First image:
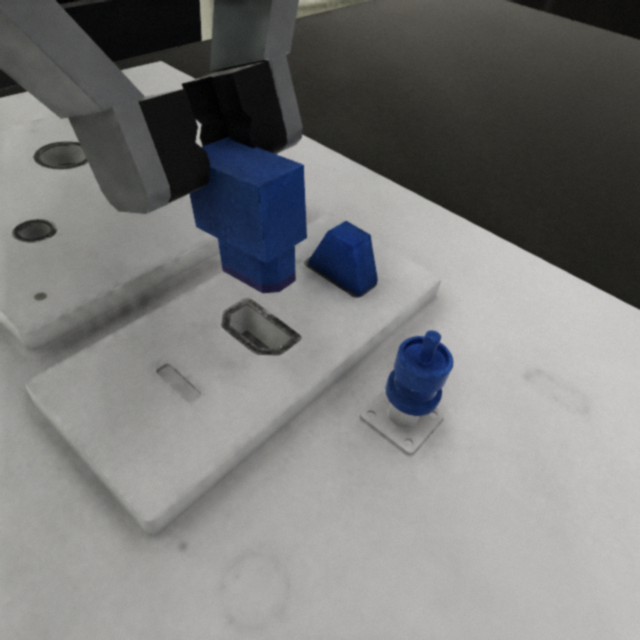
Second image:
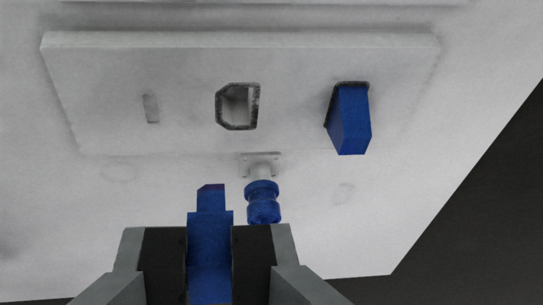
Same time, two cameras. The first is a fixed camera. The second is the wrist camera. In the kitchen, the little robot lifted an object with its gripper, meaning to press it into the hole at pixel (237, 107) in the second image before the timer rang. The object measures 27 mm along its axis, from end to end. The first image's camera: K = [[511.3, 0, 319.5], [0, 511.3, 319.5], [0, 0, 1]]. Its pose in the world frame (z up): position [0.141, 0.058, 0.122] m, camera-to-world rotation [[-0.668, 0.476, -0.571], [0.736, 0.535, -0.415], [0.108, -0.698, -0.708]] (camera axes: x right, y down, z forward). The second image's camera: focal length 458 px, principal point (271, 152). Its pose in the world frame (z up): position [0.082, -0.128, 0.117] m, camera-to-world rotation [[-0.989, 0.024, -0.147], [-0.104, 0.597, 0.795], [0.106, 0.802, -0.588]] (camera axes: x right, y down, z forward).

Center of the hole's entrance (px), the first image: (257, 328)
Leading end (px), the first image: (254, 274)
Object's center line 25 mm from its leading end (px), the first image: (244, 169)
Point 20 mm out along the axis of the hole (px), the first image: (258, 274)
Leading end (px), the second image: (211, 202)
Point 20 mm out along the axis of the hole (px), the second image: (241, 156)
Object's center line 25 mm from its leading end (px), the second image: (213, 277)
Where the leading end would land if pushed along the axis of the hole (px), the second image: (209, 124)
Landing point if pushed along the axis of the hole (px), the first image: (252, 361)

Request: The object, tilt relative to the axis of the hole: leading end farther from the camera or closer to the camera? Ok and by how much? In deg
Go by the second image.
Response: Farther, 7.3°

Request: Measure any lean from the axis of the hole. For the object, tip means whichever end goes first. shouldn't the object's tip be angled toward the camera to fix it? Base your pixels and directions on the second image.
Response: yes

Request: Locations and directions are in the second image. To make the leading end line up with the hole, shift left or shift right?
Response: Right

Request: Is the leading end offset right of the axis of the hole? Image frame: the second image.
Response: No

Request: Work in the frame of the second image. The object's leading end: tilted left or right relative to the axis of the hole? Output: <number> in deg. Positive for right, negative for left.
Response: 0.3

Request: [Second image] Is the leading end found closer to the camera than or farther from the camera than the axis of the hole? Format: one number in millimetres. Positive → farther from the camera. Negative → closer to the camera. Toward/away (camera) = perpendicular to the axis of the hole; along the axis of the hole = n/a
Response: 7.7

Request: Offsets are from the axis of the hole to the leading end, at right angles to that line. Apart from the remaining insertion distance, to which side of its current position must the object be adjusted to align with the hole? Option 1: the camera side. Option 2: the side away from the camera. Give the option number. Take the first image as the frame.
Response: 2

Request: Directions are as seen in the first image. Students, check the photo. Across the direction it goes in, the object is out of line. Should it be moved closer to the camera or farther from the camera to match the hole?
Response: Farther
